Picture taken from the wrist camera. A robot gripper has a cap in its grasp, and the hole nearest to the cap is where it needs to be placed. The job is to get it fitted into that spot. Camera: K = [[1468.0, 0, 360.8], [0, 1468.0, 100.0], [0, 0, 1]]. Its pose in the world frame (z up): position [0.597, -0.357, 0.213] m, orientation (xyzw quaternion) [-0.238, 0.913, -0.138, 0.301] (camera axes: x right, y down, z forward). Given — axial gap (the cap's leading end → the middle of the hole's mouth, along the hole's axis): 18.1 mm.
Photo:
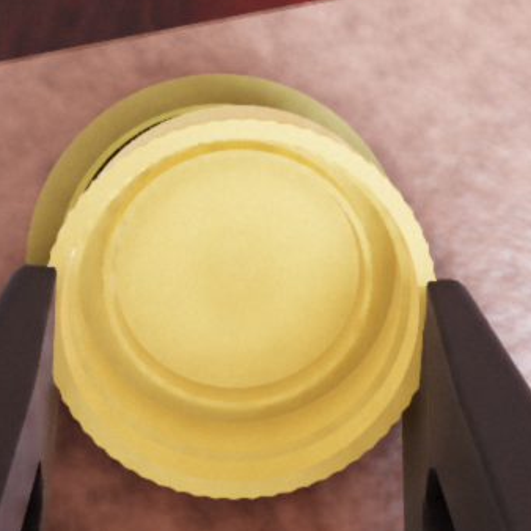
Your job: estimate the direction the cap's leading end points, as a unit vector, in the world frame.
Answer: [0.74, -0.20, -0.64]
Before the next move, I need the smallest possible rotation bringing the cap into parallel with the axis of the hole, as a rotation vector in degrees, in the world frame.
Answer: [9, 9, 7]
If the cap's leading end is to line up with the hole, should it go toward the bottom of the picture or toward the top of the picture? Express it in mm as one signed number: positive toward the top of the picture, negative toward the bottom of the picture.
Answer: 0
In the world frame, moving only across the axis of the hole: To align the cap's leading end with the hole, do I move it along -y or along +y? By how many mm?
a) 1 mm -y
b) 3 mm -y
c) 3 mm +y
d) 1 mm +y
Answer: d
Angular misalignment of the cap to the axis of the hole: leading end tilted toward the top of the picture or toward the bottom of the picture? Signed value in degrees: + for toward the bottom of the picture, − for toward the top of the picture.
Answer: -14
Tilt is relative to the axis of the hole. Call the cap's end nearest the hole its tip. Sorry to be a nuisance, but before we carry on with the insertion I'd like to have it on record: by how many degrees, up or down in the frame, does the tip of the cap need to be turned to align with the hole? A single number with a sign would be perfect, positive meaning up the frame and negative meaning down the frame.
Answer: -14°
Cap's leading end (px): [237, 267]
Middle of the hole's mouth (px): [218, 263]
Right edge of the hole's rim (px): [377, 262]
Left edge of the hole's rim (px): [57, 263]
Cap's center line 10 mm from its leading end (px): [241, 302]
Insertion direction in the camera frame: [-0.08, 0.08, 0.99]
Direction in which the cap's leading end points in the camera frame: [-0.11, -0.17, 0.98]
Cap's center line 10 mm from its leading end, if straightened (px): [237, 271]
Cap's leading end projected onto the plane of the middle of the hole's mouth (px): [238, 261]
